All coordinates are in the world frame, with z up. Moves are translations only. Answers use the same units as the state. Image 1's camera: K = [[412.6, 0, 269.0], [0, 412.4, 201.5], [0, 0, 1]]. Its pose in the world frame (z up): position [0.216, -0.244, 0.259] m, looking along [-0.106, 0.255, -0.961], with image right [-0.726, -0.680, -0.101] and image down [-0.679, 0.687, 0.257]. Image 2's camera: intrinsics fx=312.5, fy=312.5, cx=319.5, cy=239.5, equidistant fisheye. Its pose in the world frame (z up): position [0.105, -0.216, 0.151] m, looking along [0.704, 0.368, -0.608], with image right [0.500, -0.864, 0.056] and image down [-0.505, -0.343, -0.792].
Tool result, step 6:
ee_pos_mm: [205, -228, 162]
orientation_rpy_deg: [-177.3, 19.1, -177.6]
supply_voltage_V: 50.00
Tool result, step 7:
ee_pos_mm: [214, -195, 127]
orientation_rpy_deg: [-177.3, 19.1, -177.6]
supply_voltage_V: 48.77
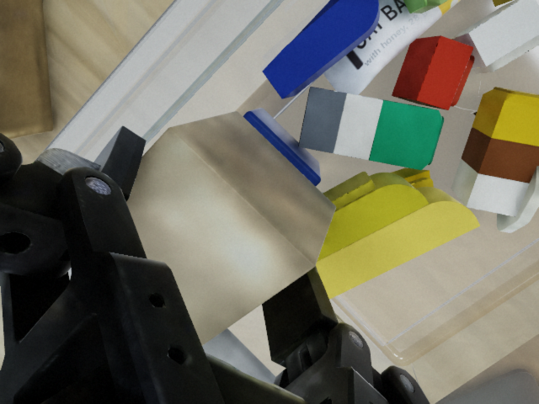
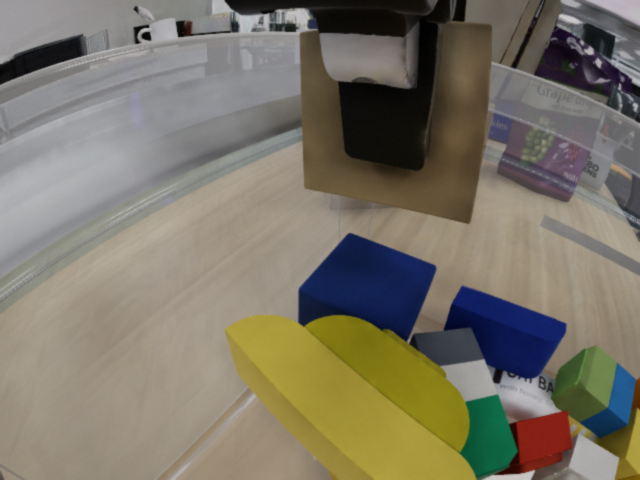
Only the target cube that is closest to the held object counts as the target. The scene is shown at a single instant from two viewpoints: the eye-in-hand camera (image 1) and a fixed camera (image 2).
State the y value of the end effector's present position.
-195 mm
